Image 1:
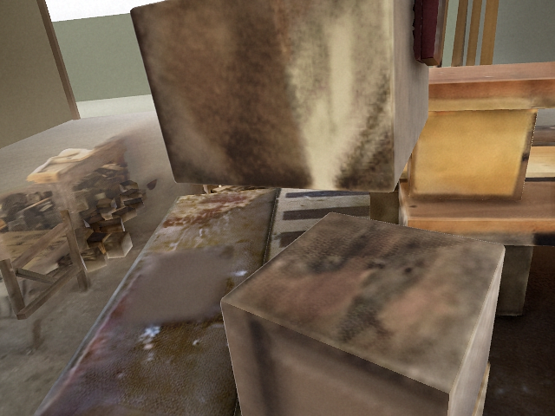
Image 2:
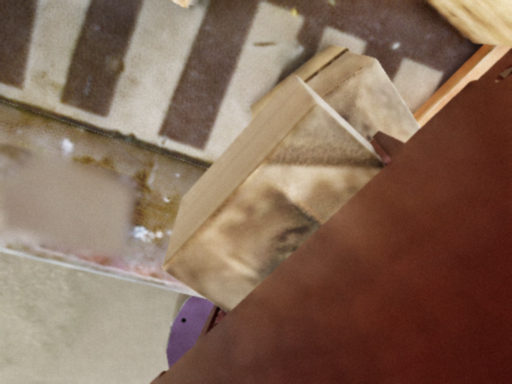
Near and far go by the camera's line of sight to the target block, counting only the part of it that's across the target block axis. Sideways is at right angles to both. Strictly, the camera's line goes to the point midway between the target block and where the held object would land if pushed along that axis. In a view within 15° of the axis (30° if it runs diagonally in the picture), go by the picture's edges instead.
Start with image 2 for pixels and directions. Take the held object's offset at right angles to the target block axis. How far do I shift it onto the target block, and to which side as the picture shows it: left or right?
36.0 mm to the right

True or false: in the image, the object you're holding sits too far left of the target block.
True

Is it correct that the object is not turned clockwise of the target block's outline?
Yes

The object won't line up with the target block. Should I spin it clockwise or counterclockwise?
Spin it 10.5° clockwise.

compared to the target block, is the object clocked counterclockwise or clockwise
counterclockwise

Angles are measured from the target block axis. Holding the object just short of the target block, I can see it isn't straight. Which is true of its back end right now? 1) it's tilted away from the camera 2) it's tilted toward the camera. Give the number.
1

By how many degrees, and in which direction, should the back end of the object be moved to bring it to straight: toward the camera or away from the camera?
2.0°, toward the camera

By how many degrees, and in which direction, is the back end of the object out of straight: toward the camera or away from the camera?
2.0°, away from the camera
